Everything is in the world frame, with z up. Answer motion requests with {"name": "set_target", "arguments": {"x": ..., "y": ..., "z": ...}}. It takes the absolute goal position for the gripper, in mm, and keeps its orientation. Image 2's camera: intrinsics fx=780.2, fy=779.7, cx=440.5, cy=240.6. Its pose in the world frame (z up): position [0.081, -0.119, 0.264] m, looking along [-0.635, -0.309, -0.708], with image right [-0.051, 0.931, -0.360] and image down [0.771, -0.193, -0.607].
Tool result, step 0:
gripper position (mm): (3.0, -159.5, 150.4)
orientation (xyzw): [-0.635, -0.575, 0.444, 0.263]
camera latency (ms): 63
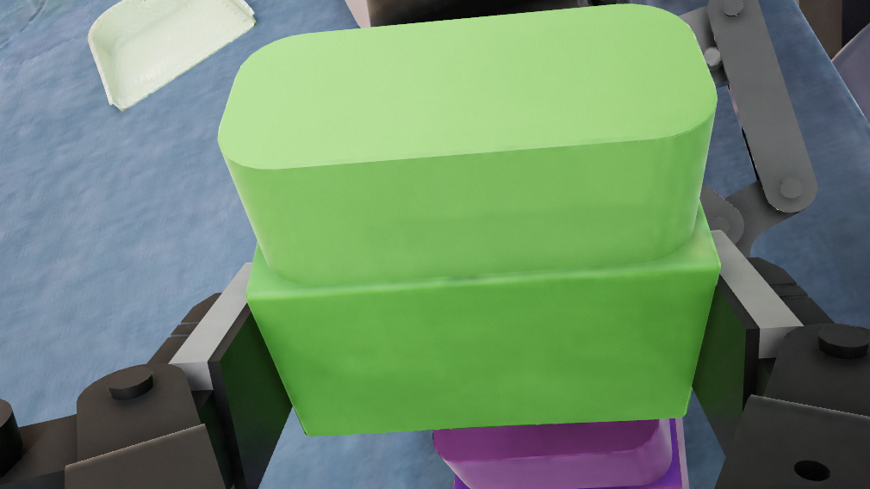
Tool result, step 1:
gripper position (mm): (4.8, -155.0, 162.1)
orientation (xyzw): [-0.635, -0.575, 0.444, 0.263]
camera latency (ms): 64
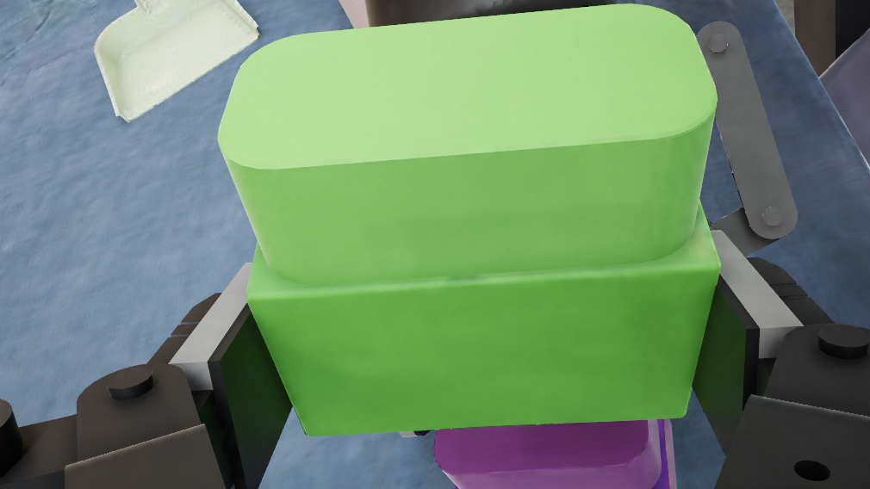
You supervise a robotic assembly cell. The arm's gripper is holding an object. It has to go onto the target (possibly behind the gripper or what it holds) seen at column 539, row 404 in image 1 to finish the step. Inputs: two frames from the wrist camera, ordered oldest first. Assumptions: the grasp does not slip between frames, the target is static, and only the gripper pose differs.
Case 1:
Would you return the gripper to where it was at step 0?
{"name": "set_target", "arguments": {"x": 3.0, "y": -159.5, "z": 150.4}}
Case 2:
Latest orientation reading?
[-0.635, -0.575, 0.444, 0.263]
